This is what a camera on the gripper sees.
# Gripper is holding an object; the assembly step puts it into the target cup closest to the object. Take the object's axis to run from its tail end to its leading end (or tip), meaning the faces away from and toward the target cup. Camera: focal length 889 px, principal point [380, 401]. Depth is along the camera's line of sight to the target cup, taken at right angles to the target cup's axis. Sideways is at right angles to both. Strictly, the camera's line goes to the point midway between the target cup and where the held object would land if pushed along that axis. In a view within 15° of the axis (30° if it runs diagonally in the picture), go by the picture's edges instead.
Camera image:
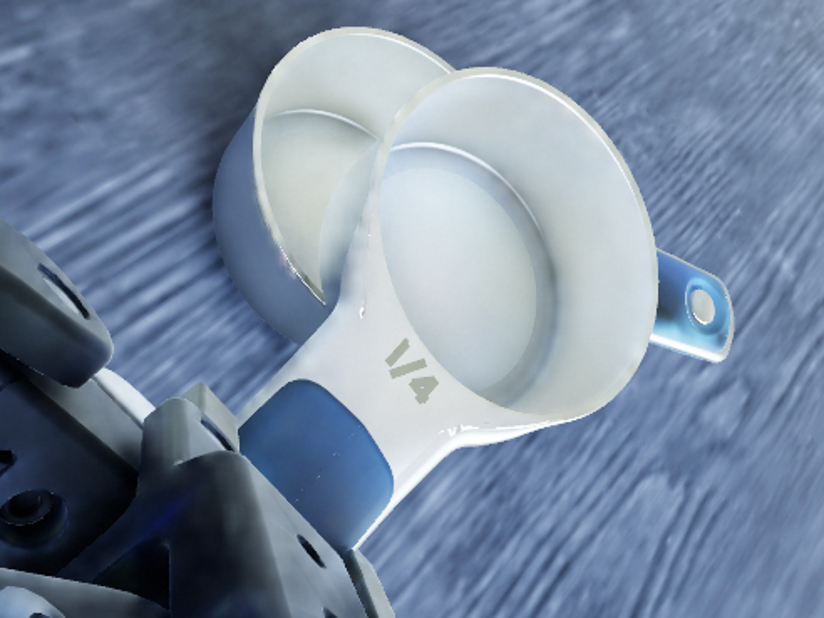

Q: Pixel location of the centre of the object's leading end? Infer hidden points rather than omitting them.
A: [444, 280]

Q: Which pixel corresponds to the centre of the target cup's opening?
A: [404, 185]

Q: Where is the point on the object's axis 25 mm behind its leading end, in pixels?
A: [530, 242]

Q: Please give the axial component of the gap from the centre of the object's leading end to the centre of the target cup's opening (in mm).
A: 7.2 mm

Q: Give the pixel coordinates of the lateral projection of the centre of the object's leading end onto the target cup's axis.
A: [426, 171]

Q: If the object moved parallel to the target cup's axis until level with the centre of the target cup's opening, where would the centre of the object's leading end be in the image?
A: [422, 291]

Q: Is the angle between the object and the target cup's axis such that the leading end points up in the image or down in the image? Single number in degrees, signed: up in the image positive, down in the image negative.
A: 0.0

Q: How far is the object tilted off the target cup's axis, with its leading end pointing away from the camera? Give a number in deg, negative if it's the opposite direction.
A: 3.6
